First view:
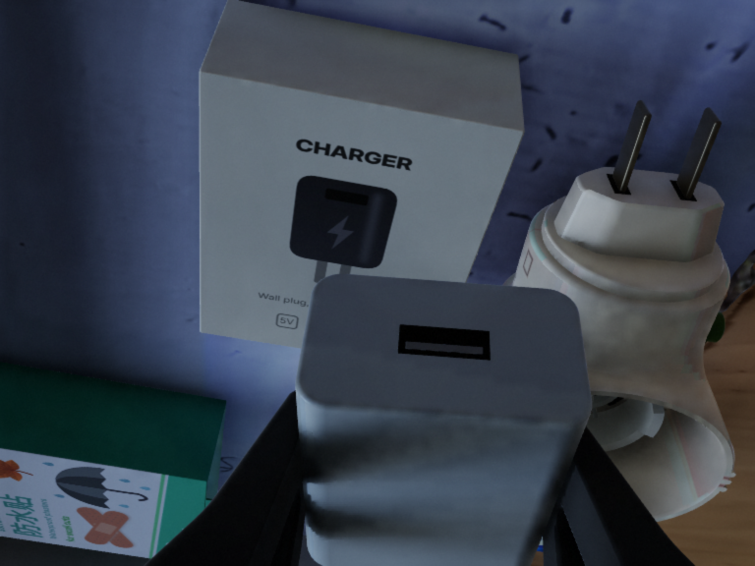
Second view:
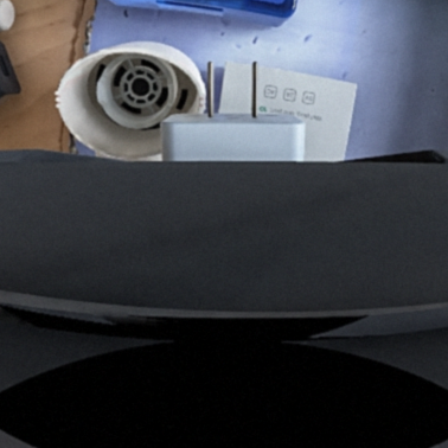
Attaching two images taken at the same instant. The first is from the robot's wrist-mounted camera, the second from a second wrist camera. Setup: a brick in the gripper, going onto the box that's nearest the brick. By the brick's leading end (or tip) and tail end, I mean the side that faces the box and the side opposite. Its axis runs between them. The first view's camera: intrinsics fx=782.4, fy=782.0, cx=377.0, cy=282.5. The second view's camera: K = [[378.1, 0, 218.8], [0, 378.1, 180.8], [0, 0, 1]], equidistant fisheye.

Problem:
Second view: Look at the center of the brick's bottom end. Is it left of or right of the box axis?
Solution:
Left
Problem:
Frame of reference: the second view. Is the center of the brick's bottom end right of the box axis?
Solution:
No
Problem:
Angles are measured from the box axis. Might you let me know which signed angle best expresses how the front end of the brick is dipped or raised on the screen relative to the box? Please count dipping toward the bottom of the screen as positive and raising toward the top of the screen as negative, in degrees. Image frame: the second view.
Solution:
-3°
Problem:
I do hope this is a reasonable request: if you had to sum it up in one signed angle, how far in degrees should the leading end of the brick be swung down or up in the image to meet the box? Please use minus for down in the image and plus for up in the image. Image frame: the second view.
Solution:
-3°
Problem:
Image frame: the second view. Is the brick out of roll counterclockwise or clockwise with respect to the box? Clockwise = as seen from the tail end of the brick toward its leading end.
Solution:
Counterclockwise
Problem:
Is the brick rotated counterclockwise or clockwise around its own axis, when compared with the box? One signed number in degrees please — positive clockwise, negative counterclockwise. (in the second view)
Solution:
-8
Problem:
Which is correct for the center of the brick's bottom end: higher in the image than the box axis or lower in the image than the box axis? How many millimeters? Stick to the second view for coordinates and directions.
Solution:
Lower, 3.7 mm
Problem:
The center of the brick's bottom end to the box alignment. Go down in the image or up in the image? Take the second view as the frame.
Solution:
Up
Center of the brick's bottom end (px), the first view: (432, 376)
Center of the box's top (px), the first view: (337, 248)
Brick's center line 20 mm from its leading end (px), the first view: (429, 480)
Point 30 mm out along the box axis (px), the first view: (318, 369)
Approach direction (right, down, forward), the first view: [0.07, -0.75, 0.66]
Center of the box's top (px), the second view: (279, 157)
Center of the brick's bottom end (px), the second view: (232, 184)
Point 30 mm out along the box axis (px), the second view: (290, 172)
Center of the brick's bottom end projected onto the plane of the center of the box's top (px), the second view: (231, 166)
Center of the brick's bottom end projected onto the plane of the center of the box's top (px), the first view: (436, 242)
